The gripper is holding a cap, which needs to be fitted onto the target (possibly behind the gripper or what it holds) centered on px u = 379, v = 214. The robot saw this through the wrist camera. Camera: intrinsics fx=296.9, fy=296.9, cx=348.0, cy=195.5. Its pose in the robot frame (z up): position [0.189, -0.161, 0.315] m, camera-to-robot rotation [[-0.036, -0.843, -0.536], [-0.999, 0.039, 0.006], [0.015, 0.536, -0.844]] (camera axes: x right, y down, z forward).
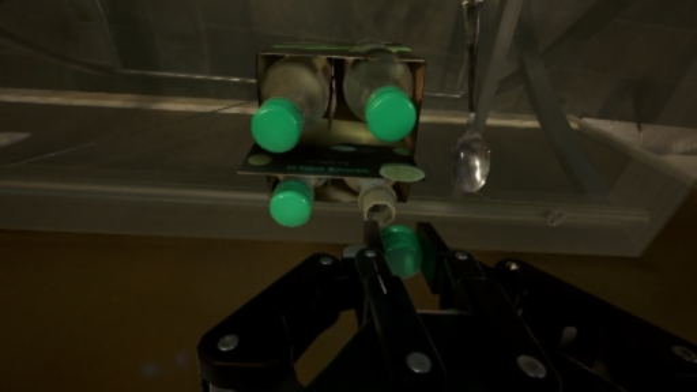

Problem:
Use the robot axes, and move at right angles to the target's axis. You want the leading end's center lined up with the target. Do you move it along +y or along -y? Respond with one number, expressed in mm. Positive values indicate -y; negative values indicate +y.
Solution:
-6.6
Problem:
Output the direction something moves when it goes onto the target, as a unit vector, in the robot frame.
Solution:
[0.00, 0.00, -1.00]
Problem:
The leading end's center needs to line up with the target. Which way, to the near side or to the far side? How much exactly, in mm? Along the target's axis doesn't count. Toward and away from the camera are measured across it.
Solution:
near side, 4.8 mm
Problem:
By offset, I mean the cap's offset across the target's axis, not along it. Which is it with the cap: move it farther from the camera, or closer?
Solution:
Move it closer to the camera, 4.8 mm.
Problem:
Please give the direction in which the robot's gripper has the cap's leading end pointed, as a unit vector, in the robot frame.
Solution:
[0.02, -0.01, -1.00]
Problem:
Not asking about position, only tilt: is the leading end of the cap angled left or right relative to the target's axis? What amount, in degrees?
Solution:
right, 1 deg
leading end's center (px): [395, 242]
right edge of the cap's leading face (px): [417, 238]
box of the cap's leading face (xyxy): [372, 224, 417, 258]
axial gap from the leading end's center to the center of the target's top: 21.9 mm
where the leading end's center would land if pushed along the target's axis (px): [389, 218]
